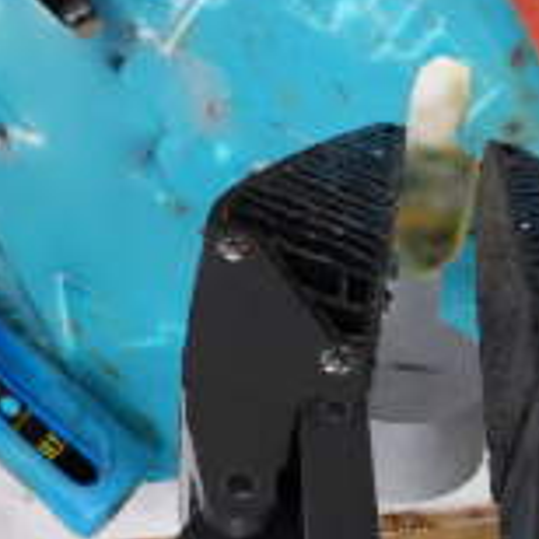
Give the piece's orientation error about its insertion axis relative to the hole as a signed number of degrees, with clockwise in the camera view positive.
-6.6°
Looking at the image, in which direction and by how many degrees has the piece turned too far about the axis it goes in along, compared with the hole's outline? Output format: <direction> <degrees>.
counterclockwise 6.6
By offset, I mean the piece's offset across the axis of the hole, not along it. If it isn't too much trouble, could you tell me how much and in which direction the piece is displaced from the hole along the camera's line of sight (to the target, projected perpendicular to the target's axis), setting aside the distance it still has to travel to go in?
3.3 mm away from the camera
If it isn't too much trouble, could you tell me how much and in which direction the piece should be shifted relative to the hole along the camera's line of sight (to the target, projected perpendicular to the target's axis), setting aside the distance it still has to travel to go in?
3.3 mm toward the camera
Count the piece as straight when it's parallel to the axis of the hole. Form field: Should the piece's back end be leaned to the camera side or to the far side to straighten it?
The back end should be leaned 2.7° to the camera side.
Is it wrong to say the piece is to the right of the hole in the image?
No
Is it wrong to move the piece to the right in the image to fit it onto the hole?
Yes
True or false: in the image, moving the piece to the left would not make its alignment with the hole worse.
True
